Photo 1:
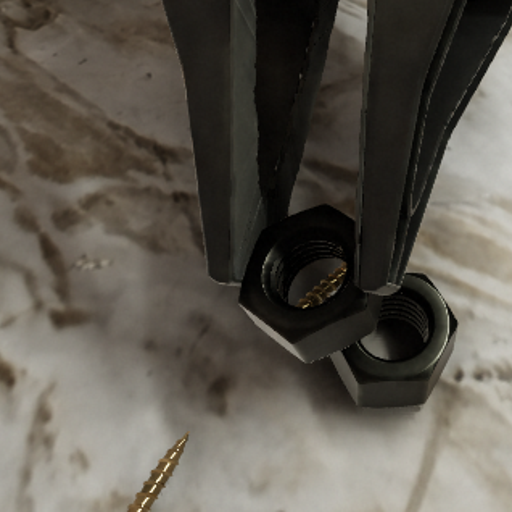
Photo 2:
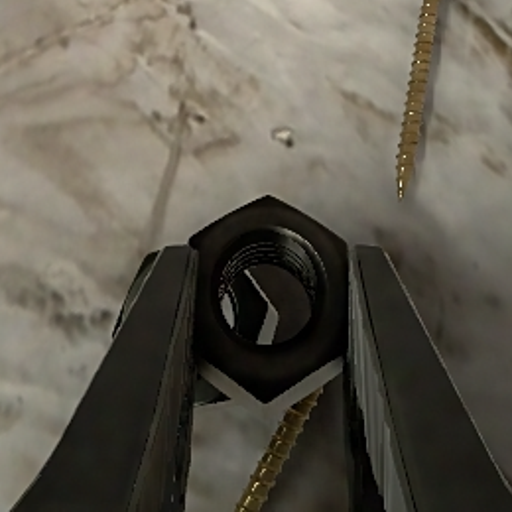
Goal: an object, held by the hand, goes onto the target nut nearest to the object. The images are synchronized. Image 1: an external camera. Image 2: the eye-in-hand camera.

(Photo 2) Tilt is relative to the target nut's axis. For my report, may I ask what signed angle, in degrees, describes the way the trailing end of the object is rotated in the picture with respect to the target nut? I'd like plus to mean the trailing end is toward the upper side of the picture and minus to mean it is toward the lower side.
+8°
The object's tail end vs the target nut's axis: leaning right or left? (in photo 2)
right
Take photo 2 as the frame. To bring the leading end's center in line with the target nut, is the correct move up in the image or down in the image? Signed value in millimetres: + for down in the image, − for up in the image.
0
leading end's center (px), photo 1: [324, 294]
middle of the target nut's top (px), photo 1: [394, 322]
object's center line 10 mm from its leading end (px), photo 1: [311, 271]
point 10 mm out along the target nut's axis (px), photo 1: [396, 294]
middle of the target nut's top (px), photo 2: [187, 321]
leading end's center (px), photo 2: [266, 315]
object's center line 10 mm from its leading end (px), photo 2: [266, 291]
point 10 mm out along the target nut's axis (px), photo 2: [170, 311]
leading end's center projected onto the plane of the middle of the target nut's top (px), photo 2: [273, 322]
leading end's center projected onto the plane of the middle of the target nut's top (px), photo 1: [325, 313]
